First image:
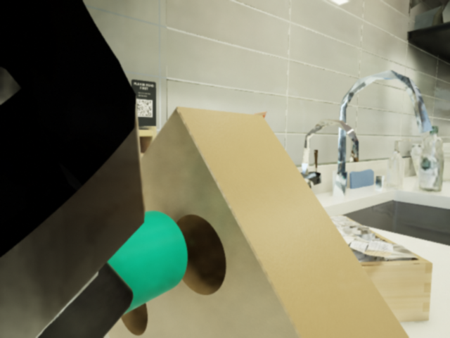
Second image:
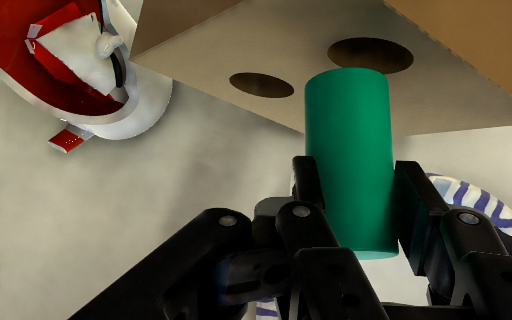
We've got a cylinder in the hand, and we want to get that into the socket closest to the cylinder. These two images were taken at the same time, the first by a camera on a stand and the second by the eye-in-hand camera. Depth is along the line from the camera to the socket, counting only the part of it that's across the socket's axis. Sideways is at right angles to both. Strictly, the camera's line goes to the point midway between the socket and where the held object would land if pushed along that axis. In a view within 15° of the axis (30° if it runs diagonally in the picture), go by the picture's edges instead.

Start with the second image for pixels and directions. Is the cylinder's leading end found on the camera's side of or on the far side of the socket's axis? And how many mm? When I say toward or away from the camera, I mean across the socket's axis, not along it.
3 mm to the camera's side
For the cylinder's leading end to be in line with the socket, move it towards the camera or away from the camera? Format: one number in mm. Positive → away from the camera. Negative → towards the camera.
3
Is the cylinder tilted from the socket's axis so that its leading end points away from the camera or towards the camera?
away
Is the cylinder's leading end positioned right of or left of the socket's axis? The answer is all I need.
left
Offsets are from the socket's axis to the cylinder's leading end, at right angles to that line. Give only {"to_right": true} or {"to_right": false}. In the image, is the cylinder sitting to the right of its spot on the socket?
{"to_right": false}
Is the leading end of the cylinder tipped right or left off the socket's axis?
left
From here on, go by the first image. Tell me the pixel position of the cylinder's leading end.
[156, 250]
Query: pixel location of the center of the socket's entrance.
[196, 254]
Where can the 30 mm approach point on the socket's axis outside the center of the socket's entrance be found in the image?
[125, 281]
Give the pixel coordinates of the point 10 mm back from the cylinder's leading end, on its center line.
[135, 257]
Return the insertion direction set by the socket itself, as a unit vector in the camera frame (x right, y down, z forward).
[0.67, -0.07, 0.74]
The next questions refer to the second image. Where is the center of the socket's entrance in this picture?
[369, 57]
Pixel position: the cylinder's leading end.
[345, 85]
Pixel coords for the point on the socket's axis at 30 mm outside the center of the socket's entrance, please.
[358, 133]
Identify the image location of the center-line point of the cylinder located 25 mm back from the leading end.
[348, 151]
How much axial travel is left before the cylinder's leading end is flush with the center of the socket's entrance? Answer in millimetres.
14 mm
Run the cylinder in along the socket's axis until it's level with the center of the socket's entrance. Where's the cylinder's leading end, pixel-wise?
[351, 51]
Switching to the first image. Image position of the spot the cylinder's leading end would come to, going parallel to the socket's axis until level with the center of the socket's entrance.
[184, 240]
